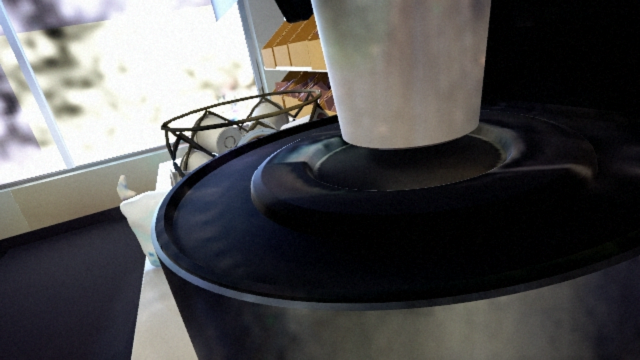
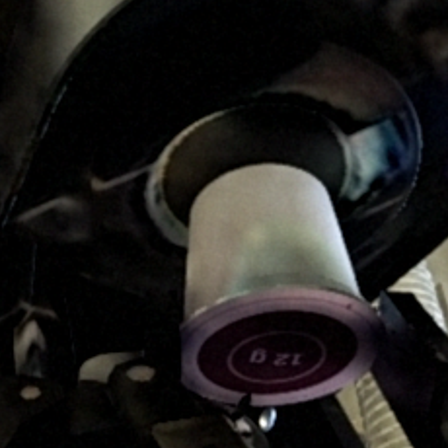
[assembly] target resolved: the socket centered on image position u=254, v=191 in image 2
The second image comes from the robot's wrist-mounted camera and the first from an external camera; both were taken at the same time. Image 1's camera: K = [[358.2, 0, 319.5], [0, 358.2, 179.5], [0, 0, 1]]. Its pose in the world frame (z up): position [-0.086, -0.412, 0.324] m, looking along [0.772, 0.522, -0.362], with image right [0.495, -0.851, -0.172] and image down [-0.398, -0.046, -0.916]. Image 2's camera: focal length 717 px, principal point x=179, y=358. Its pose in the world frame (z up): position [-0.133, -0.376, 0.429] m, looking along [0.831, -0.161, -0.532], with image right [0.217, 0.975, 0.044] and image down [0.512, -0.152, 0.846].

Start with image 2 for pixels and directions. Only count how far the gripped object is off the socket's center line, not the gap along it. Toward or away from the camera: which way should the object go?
Toward the camera
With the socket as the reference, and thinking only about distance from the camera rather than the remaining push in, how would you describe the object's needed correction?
Closer to the camera
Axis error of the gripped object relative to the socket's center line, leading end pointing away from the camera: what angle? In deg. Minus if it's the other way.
0
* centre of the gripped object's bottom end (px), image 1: x=407, y=129
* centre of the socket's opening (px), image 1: x=402, y=146
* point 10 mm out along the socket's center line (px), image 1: x=399, y=110
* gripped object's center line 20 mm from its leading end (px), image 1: x=402, y=56
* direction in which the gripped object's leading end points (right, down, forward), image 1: [0.16, 0.92, 0.36]
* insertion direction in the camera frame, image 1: [0.17, 0.92, 0.36]
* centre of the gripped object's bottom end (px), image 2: x=259, y=214
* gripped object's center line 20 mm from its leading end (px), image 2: x=266, y=274
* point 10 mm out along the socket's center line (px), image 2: x=258, y=219
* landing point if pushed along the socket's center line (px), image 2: x=258, y=206
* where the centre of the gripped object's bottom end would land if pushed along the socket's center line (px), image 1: x=408, y=139
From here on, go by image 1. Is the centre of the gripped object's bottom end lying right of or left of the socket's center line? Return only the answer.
right
